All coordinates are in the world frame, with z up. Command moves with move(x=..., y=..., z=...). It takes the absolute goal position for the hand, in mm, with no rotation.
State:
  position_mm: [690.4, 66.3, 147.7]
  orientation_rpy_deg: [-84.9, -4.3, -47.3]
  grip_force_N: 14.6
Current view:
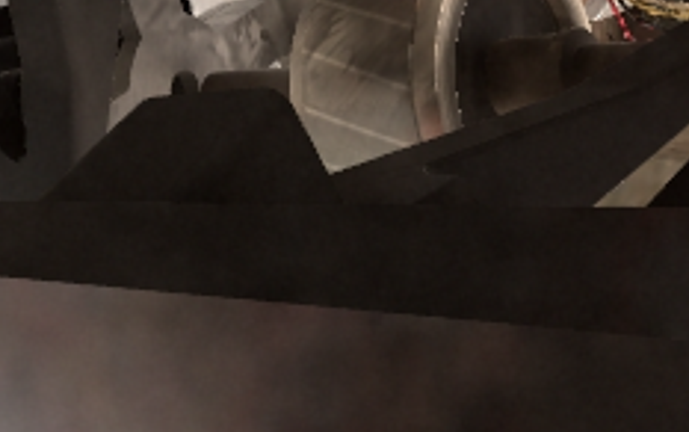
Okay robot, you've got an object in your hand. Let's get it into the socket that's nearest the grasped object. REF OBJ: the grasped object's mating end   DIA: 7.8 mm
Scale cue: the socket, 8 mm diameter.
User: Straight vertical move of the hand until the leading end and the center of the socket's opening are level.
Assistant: move(x=690.4, y=66.3, z=143.3)

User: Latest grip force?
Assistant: 14.6 N
